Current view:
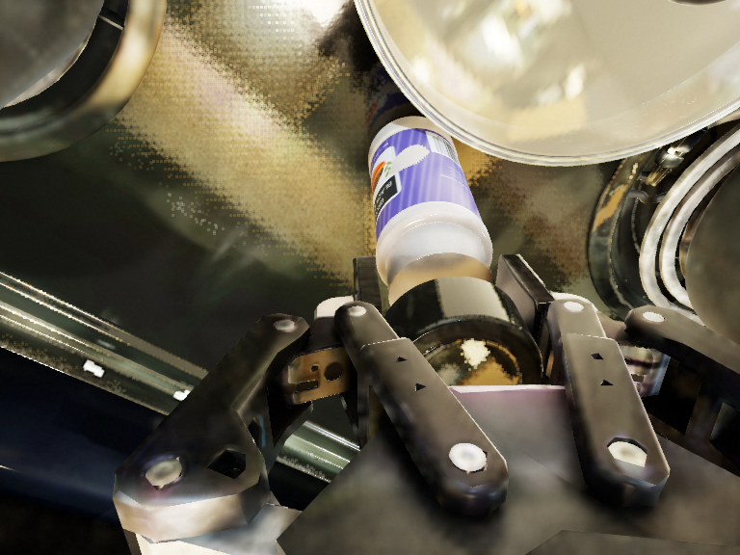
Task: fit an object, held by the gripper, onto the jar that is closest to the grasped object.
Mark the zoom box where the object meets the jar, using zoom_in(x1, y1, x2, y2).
zoom_in(330, 160, 660, 490)
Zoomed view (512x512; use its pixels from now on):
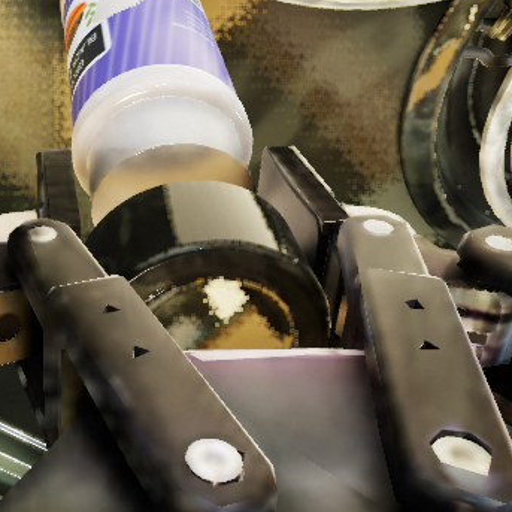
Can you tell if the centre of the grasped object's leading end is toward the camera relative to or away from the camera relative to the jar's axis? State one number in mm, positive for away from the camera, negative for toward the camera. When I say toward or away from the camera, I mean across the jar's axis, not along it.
-6.5
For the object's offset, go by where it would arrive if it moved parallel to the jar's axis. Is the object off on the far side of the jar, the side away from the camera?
No
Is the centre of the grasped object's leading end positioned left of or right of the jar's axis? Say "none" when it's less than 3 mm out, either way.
none
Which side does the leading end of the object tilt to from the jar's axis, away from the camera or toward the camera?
away
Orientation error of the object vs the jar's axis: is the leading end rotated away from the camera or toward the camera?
away
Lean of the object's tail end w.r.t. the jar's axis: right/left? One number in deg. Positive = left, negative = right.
-3
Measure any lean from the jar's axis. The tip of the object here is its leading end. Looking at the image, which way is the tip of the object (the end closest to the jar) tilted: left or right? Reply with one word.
left
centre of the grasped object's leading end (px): [186, 274]
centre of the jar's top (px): [173, 208]
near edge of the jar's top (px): [160, 146]
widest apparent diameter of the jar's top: 166 px
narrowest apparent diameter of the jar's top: 117 px
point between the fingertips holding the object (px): [161, 185]
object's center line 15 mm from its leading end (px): [201, 325]
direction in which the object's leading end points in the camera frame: [-0.04, -0.50, 0.86]
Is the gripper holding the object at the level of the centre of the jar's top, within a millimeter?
no
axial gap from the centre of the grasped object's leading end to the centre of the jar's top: 25.6 mm
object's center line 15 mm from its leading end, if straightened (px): [199, 336]
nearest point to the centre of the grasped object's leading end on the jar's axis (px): [191, 294]
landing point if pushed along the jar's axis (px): [168, 188]
